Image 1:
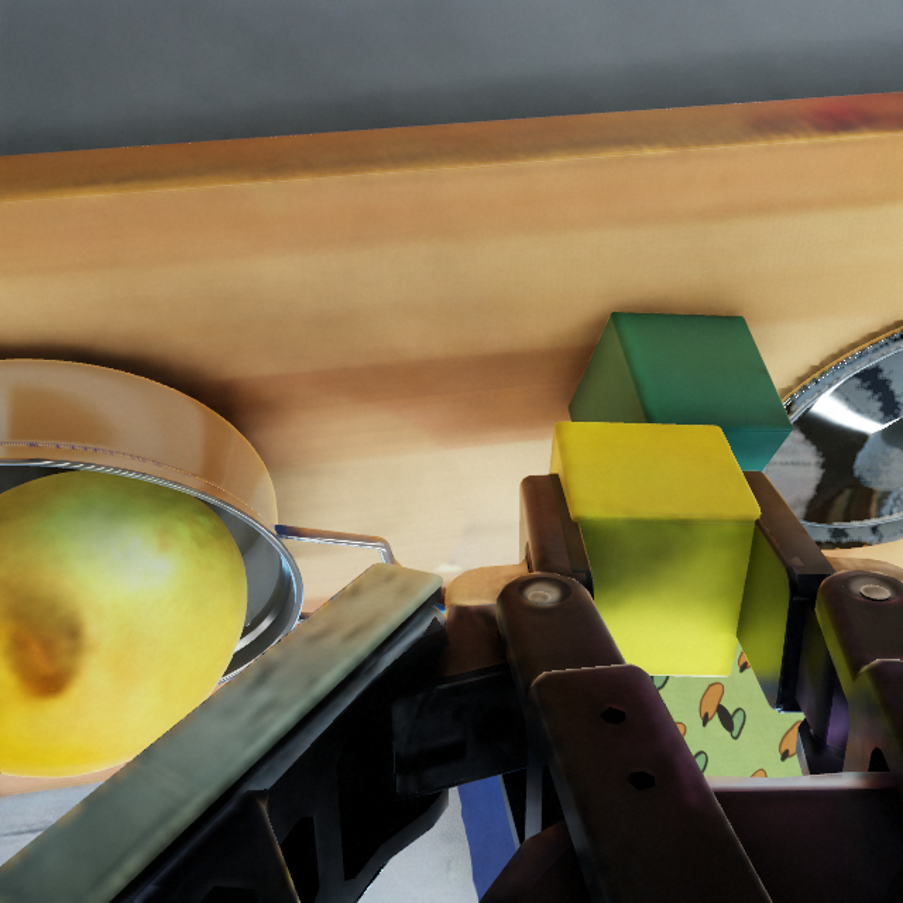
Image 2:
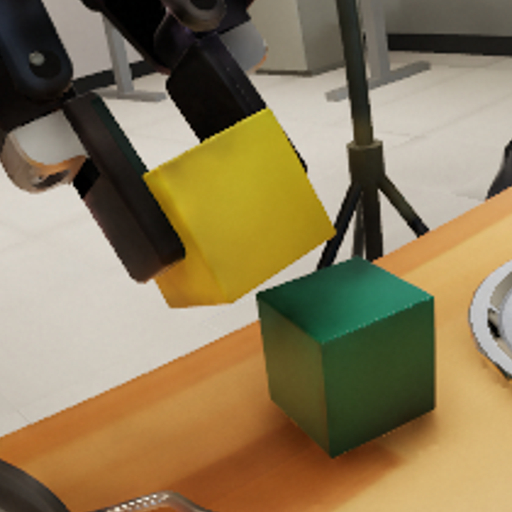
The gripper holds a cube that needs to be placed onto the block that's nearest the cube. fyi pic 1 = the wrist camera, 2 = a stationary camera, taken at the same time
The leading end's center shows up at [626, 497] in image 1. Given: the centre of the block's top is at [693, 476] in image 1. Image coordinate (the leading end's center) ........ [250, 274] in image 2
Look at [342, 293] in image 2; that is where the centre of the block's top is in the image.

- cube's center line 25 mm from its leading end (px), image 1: [651, 586]
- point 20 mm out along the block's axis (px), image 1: [725, 566]
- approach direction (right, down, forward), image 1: [-0.15, -0.79, 0.59]
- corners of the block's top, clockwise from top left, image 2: [252, 291], [358, 253], [438, 295], [321, 343]
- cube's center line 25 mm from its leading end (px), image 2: [194, 169]
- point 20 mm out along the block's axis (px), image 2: [334, 208]
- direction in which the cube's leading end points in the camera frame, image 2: [0.48, 0.88, 0.00]
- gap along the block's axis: 9 mm
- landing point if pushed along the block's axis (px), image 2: [255, 311]
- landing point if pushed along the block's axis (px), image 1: [613, 457]
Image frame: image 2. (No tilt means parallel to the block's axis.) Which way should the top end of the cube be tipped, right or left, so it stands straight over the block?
It should be tipped right.
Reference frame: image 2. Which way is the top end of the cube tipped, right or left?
It's tipped left.
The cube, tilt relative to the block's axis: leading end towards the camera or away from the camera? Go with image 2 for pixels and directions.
towards
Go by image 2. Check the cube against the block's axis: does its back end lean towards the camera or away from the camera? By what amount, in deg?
away, 13°
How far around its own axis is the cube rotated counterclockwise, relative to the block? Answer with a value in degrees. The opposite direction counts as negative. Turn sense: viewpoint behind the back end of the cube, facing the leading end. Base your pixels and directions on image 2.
8
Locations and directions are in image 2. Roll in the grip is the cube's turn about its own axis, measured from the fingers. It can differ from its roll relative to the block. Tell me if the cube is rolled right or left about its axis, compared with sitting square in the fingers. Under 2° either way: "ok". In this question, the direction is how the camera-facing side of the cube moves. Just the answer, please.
left
